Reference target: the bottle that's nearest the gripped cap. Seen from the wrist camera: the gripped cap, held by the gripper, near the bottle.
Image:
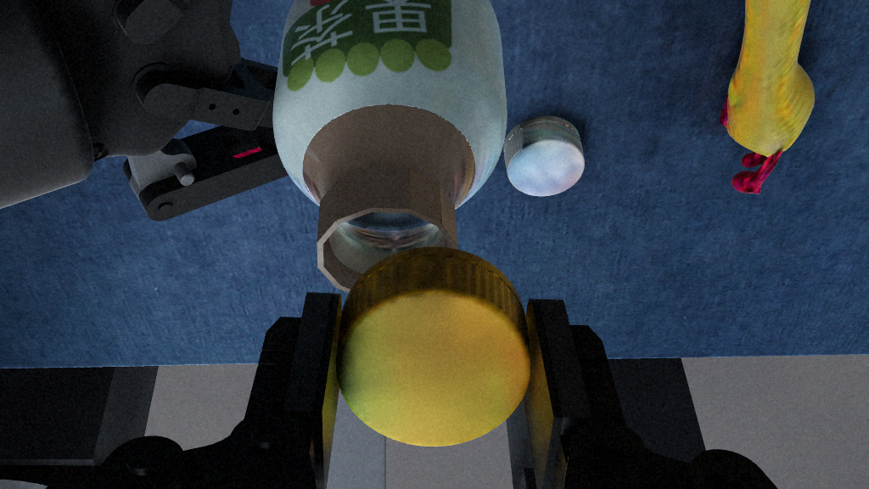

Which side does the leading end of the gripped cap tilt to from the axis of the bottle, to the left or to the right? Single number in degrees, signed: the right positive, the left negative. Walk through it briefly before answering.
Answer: Leading end at (433, 326)
10 mm back along its center line: (433, 353)
If it were straight, that would be at (435, 365)
The difference has a component of 1.5 px to the left
At about 4.9 px/mm, that's 1.5 / 4.9 = 0.3 mm
Its back end leans asin(0.3 / 10) = 2° that way, so its leading end points to the right
Answer: 2
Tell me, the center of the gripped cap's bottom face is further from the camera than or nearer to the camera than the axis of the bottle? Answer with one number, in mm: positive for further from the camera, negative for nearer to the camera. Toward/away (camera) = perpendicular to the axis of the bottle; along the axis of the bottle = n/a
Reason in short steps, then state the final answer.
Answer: Leading end at (433, 326), bottle at (387, 257)
Gap along the axis ≈ 25.1 mm
Pushed straight on, it lands at (429, 239)
Its miss has a component of 16.7 px nearer to the camera
Scale that way ≈ 2.85 px/mm
Offset = 16.7 / 2.85 = 5.9 mm
Answer: -5.9
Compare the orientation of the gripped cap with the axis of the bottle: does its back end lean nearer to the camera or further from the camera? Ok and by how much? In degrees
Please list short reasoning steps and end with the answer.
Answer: If it were straight, the gripped cap would be seen about 53° from end-on
It's seen about 33° from end-on
Its back end leans 53 - 33 = 20° nearer to the camera, so its leading end points further from the camera
Answer: nearer, 20°
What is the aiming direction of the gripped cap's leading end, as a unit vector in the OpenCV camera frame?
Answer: [-0.01, -0.47, 0.88]
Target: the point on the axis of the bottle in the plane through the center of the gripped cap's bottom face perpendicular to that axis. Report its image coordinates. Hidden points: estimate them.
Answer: (387, 343)
